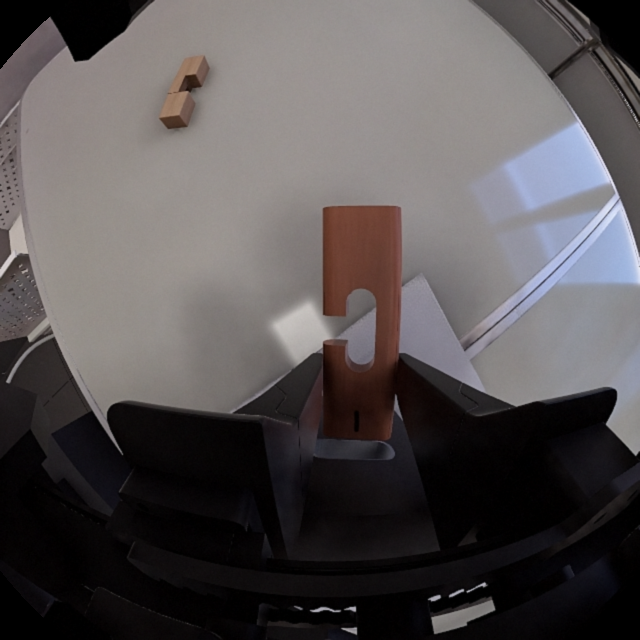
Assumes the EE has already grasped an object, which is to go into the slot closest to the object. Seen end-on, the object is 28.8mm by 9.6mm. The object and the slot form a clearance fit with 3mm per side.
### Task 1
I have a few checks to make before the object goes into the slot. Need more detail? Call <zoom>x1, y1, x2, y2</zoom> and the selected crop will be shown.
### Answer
<zoom>230, 200, 600, 570</zoom>
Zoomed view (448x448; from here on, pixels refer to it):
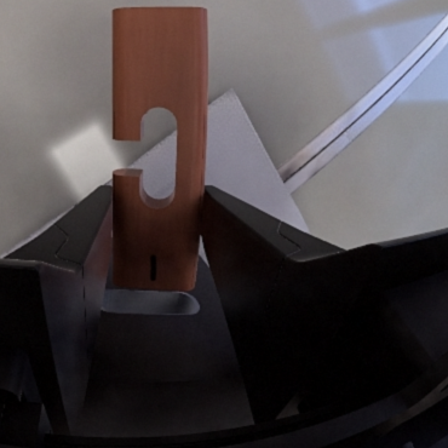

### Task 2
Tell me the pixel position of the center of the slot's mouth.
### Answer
(148, 301)

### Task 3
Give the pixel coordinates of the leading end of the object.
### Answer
(153, 282)

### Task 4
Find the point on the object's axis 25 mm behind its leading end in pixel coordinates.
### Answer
(157, 216)

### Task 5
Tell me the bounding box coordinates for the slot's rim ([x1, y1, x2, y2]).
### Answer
[99, 289, 195, 313]

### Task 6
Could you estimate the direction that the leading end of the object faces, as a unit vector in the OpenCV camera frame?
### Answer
[0.00, 0.99, 0.16]

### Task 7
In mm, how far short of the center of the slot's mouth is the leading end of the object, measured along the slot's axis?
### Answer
8.6 mm

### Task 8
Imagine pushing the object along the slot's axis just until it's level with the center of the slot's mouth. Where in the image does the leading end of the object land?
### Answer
(149, 302)

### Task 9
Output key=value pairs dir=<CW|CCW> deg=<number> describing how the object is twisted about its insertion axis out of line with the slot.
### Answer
dir=CW deg=14

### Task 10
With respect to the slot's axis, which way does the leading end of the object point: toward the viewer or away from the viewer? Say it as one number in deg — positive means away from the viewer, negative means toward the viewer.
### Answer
6

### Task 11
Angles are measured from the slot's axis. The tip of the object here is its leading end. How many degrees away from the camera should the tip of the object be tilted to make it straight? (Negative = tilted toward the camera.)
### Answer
-6°

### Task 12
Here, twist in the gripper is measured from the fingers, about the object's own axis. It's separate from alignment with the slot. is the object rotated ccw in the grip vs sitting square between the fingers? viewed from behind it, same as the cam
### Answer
no

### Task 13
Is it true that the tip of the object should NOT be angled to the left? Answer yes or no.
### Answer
no

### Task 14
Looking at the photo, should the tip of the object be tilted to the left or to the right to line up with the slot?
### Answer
To the left.

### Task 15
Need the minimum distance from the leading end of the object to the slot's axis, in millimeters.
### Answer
0.9

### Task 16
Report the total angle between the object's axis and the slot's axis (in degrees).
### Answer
8
